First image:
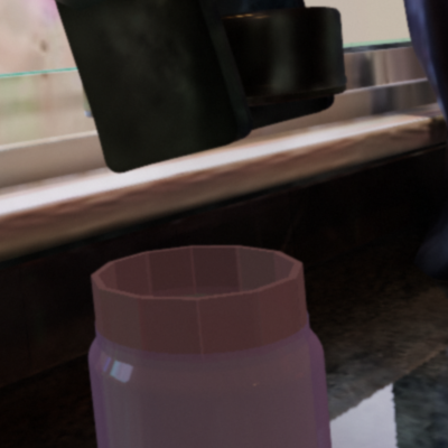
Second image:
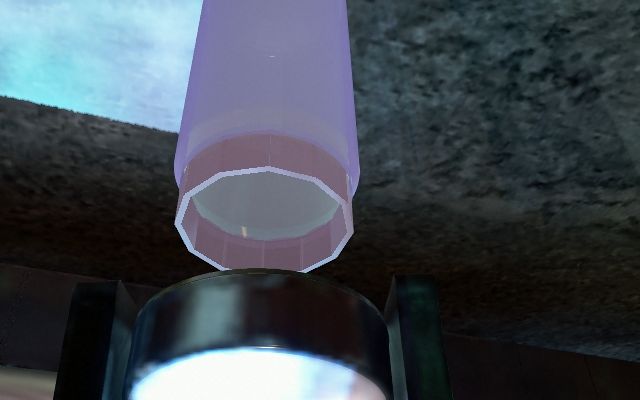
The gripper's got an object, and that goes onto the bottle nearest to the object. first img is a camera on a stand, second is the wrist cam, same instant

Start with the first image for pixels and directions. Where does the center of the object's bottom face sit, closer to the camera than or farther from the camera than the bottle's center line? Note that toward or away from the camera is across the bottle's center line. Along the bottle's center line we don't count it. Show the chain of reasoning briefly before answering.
The first image: leading end at (210, 104), bottle at (193, 269)
The second image: leading end at (262, 338), bottle at (265, 228)
Let g be the gap along the axis, d the offset away from the first image's camera, and s the offset to the right in the first image
s ≈ 5.8 mm
In the first image it looks 28.6 mm out along the axis: 0.97 g + 0.25 d - 0.01 s = 28.6
In the second image it looks 0.5 mm across the axis (right is positive): -0.88 d - 0.47 s = 0.5
Solving: g = 30.5 mm, d = -3.7 mm
Answer: Closer
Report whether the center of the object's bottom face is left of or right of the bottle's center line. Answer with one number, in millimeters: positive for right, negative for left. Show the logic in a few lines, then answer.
Leading end at (210, 104), bottle at (193, 269)
Gap along the axis ≈ 30.6 mm
Pushed straight on, it lands at (225, 272)
Its miss has a component of 32.4 px right
Scale that way ≈ 5.58 px/mm
Offset = 32.4 / 5.58 = 5.8 mm
Answer: 5.8
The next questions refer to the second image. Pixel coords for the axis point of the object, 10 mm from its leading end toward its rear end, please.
(260, 391)
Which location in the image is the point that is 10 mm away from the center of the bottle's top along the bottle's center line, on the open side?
(263, 266)
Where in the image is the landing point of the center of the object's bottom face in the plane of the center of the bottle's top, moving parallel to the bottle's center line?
(268, 208)
